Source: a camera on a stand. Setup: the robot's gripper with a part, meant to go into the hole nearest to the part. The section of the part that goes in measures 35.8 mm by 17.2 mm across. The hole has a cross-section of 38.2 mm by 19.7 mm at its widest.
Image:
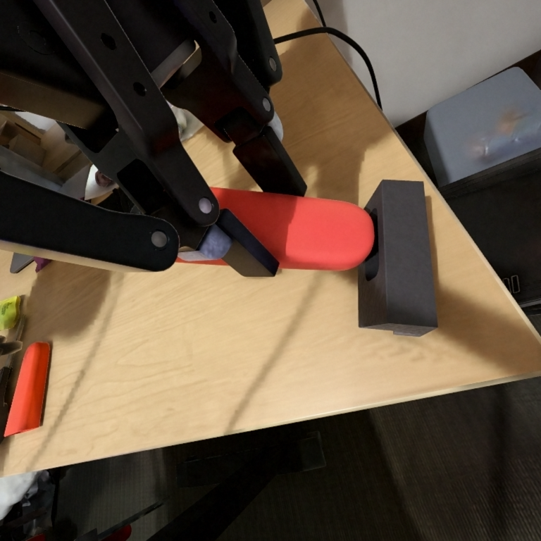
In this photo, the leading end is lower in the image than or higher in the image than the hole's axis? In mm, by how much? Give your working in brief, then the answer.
Leading end at (370, 238), hole at (371, 244)
Gap along the axis ≈ 2.3 mm
Pushed straight in, it lands at (374, 238)
Its miss has a component of 6.6 px up in the image
Scale that way ≈ 1.92 px/mm
Offset = 6.6 / 1.92 = 3.4 mm
Final answer: 3.4 mm higher

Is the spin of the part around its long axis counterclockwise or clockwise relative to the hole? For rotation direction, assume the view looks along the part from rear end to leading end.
counterclockwise

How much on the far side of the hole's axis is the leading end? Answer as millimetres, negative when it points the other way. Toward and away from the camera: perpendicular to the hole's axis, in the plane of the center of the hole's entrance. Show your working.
Leading end at (370, 238), hole at (371, 244)
Gap along the axis ≈ 2.3 mm
Pushed straight in, it lands at (374, 238)
Its miss has a component of 2.7 px towards the camera
Scale that way ≈ 0.66 px/mm
Offset = 2.7 / 0.66 = 4.1 mm
Final answer: -4.1

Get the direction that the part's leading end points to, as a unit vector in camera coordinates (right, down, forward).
[0.99, 0.09, -0.06]

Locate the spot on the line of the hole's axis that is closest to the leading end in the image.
(366, 244)

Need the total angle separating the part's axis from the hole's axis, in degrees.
1
